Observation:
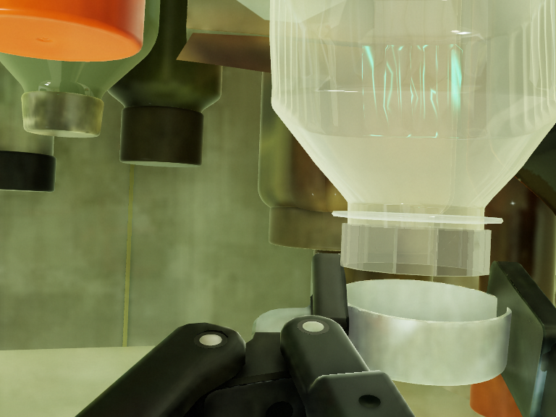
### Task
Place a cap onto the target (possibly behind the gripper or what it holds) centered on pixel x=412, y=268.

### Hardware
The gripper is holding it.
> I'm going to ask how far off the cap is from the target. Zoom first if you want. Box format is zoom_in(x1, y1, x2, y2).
zoom_in(266, 90, 556, 380)
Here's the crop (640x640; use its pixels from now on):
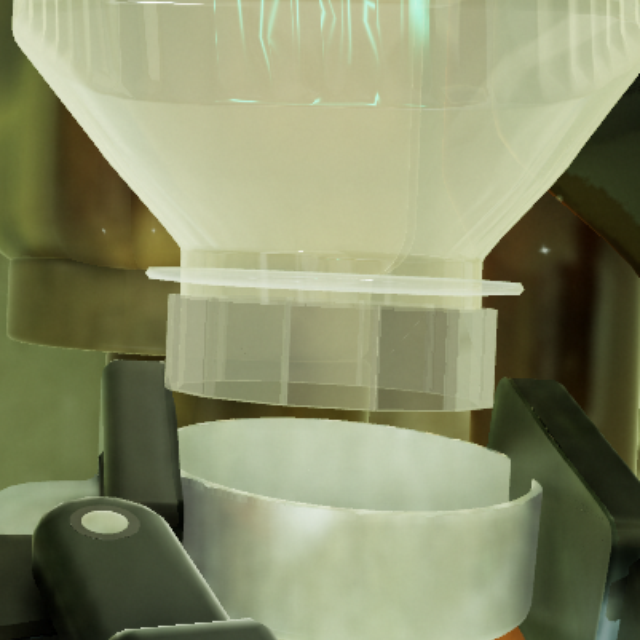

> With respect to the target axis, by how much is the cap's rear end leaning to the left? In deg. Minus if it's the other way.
1.4

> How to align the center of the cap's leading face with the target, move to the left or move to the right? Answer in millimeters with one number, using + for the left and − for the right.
2.2

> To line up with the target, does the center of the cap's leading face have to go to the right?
No

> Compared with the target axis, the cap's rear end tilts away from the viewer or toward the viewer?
Away

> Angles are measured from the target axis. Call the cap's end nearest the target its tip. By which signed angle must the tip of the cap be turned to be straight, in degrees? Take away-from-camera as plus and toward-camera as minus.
+6.5°

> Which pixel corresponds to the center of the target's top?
[324, 394]

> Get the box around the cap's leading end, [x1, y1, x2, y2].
[152, 416, 543, 514]

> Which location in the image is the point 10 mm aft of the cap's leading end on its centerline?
[336, 550]

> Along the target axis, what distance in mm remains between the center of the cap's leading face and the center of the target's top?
6.6 mm

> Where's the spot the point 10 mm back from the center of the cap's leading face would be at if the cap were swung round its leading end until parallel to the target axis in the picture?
[338, 553]
